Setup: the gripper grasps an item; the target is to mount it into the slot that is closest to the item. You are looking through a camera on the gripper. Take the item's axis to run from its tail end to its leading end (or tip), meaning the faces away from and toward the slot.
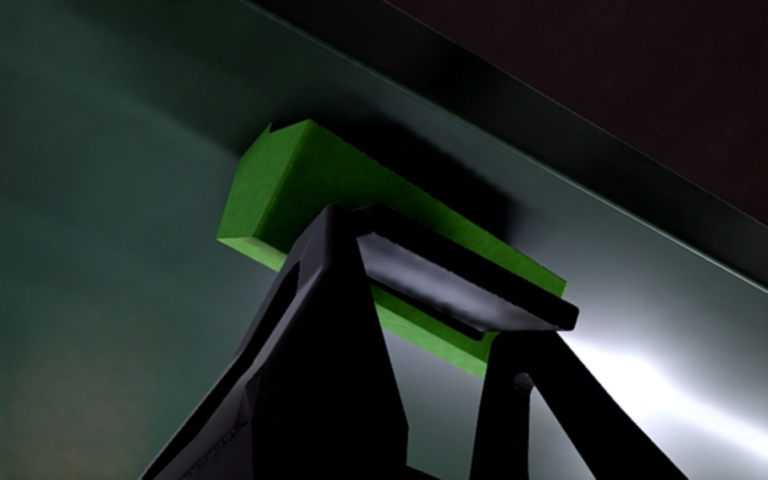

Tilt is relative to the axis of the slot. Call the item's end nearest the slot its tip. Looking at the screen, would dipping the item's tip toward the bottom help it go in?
No

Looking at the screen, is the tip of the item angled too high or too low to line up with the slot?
Too low

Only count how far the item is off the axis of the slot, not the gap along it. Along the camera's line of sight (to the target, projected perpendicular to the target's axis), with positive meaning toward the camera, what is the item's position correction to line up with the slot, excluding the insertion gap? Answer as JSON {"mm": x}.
{"mm": -2}

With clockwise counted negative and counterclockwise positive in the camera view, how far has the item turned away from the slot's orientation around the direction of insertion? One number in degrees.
+2°

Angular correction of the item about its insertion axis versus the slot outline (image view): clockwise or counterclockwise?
clockwise
